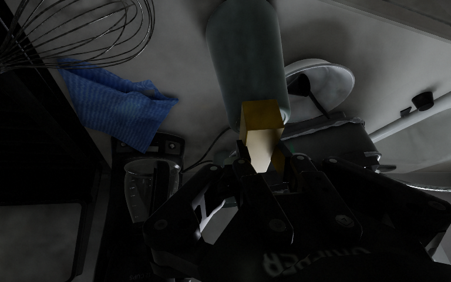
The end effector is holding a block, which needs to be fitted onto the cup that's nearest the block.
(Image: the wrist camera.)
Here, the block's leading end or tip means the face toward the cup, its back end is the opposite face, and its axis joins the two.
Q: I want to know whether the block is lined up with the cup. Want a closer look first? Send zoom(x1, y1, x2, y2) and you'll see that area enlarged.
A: zoom(170, 60, 320, 210)
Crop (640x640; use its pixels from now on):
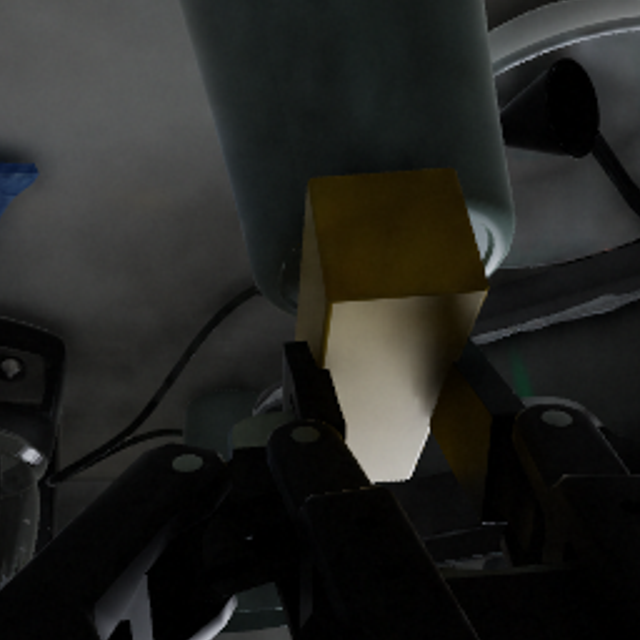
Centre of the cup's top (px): (383, 265)
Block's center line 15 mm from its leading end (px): (368, 359)
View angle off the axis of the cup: 60°
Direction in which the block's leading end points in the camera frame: [-0.08, -0.85, 0.52]
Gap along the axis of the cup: 6.8 mm
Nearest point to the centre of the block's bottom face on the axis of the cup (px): (388, 292)
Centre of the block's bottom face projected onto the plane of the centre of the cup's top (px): (352, 273)
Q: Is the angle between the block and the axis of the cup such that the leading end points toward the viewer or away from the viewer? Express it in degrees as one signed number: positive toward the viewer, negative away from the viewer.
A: -5
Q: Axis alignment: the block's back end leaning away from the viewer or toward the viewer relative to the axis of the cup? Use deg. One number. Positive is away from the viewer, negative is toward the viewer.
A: -5
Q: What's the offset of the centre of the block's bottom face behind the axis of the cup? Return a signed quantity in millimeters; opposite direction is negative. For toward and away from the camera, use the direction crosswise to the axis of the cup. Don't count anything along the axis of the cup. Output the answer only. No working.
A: +0.8
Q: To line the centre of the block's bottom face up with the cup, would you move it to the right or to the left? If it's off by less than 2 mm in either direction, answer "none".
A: Right
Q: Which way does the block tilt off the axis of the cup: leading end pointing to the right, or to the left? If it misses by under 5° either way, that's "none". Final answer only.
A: none
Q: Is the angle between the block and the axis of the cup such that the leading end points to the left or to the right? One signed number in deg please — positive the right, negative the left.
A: -1
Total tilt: 5°
